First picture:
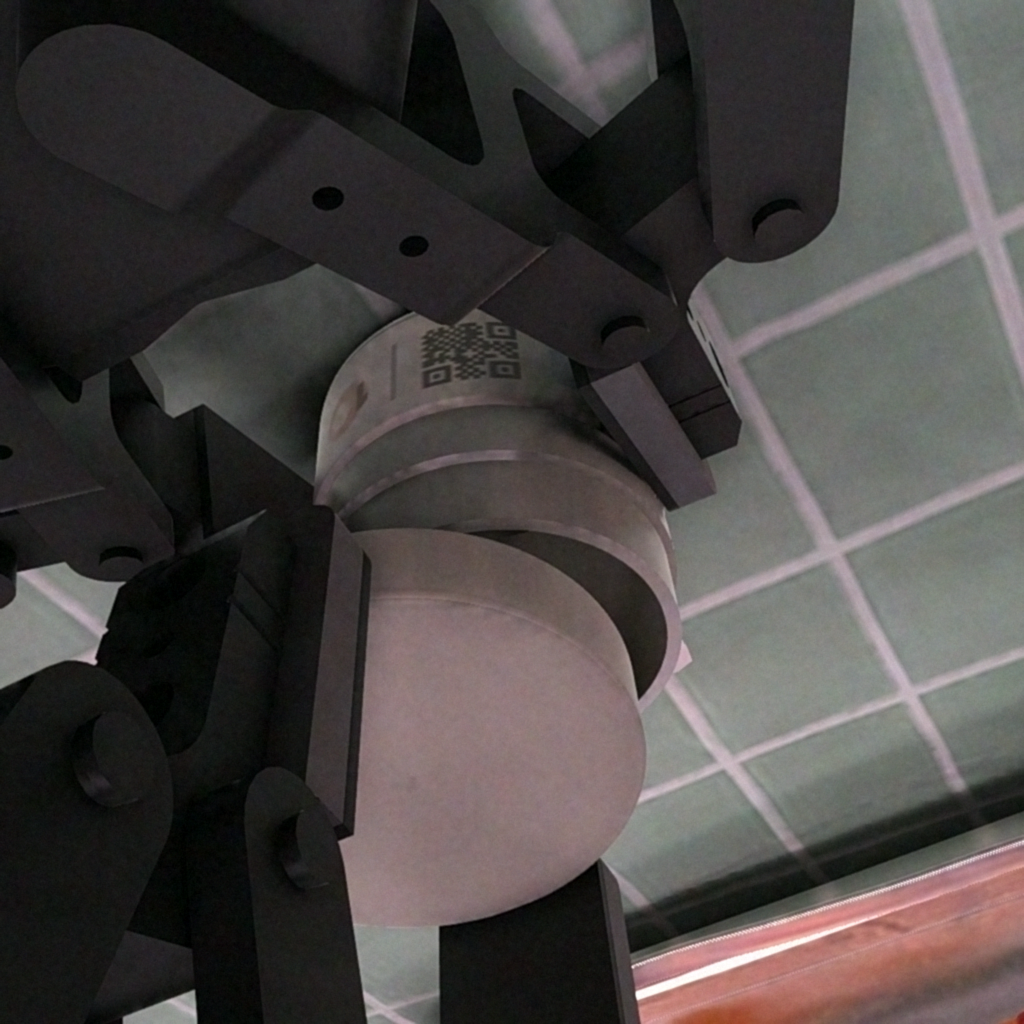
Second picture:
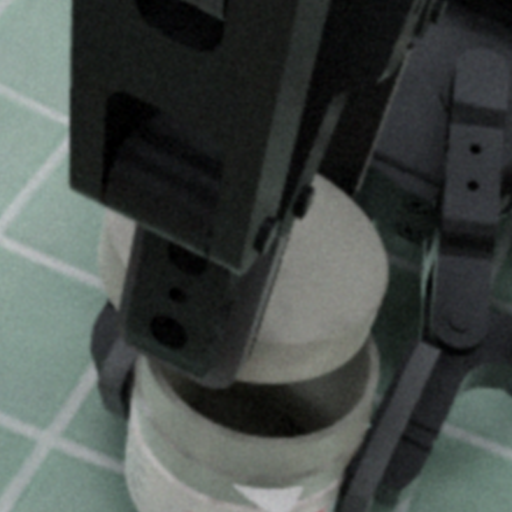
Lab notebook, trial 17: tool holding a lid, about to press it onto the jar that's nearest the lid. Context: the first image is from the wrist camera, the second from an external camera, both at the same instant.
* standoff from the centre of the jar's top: 8.5 mm
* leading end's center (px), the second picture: (239, 280)
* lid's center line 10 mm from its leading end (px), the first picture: (407, 773)
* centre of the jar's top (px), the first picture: (497, 654)
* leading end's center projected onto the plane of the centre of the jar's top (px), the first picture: (408, 653)
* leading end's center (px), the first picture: (408, 708)

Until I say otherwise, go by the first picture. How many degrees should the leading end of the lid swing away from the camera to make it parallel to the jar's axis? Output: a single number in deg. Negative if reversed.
-7
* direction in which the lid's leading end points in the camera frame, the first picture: [-0.06, -0.58, 0.81]
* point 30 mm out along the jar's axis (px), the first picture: (514, 871)
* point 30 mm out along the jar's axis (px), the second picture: (291, 238)

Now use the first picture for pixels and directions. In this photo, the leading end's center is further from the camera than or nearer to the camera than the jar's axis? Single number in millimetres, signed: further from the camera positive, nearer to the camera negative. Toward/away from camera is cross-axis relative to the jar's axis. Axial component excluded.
-0.9
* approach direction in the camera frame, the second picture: [-0.25, 0.52, 0.82]
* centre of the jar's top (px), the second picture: (264, 349)
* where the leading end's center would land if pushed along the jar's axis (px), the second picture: (233, 309)

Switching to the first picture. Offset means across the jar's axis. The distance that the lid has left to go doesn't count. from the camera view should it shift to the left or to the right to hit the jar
to the right

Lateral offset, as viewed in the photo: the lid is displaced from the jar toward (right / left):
Left

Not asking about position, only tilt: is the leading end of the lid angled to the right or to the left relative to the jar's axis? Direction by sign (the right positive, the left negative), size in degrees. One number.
0

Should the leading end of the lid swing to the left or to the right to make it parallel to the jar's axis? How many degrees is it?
0°
